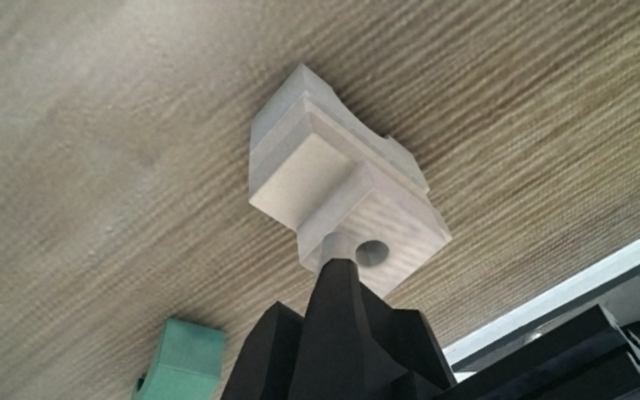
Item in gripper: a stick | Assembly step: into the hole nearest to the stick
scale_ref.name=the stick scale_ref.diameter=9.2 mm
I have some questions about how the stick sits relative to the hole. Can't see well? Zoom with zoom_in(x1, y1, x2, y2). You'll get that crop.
zoom_in(240, 140, 420, 320)
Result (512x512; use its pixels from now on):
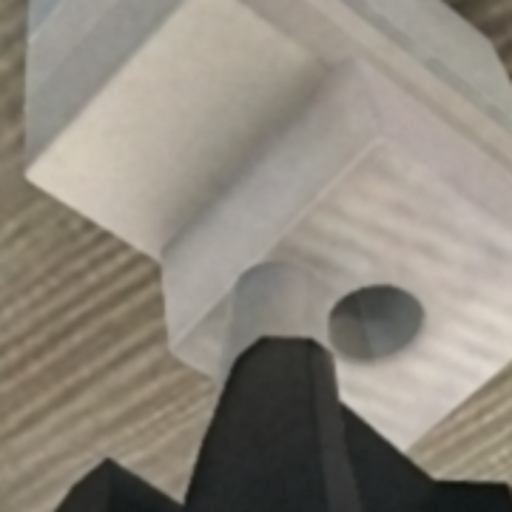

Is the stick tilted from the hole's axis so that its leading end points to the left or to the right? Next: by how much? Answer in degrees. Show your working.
Leading end at [279, 300]
10 mm back along its center line: [272, 368]
If it were straight, that would be at [293, 372]
The difference has a component of 19.6 px to the left
At about 11.57 px/mm, that's 19.6 / 11.57 = 1.7 mm
Its back end leans asin(1.7 / 10) = 10° that way, so its leading end points to the right
Answer: right, 10°

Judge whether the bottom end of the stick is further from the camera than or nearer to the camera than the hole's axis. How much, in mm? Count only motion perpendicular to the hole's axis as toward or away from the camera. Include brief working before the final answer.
Leading end at [279, 300], hole at [375, 328]
Gap along the axis ≈ 2.0 mm
Pushed straight in, it lands at [276, 286]
Its miss has a component of 62.8 px nearer to the camera
Scale that way ≈ 8.11 px/mm
Offset = 62.8 / 8.11 = 7.7 mm
Answer: nearer, 7.7 mm
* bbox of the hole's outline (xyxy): [325, 288, 424, 365]
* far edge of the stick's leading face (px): [288, 339]
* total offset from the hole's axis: 11.2 mm
